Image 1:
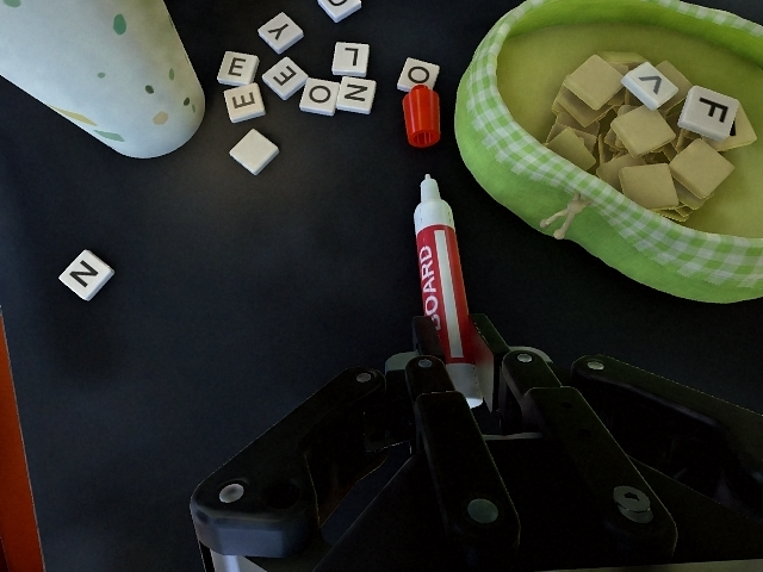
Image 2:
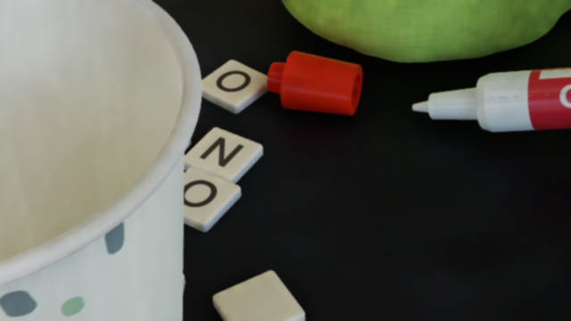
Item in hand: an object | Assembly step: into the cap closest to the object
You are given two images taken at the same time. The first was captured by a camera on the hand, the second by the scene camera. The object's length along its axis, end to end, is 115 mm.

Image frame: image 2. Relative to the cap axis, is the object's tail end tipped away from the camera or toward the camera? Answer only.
Toward
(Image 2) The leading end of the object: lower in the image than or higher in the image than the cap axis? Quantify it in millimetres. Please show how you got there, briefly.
Leading end at (412, 107), cap at (356, 90)
Gap along the axis ≈ 18.2 mm
Pushed straight in, it lands at (356, 98)
Its miss has a component of 7.9 px down in the image
Scale that way ≈ 3.17 px/mm
Offset = 7.9 / 3.17 = 2.5 mm
Final answer: Lower, 2.5 mm
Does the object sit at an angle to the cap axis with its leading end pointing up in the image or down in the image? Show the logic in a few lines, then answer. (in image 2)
Leading end at (412, 107)
30 mm back along its center line: (507, 101)
If it were straight, that would be at (509, 123)
The difference has a component of 20.9 px up in the image
At about 3.3 px/mm, that's 20.9 / 3.3 = 6.3 mm
Its tail end leans asin(6.3 / 30) = 12° that way, so its leading end points down in the image
Final answer: Down
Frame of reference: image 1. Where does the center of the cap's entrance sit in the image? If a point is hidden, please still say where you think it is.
(424, 138)
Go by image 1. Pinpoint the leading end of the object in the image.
(427, 174)
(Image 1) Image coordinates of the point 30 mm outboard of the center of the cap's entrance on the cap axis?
(429, 193)
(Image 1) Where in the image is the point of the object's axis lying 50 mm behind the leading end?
(438, 258)
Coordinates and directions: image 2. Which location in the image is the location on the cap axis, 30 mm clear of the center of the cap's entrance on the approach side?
(450, 105)
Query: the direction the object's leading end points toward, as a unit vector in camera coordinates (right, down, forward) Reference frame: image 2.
[-0.90, 0.04, 0.43]
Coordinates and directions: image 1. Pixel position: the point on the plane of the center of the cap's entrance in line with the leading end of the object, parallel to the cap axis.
(424, 142)
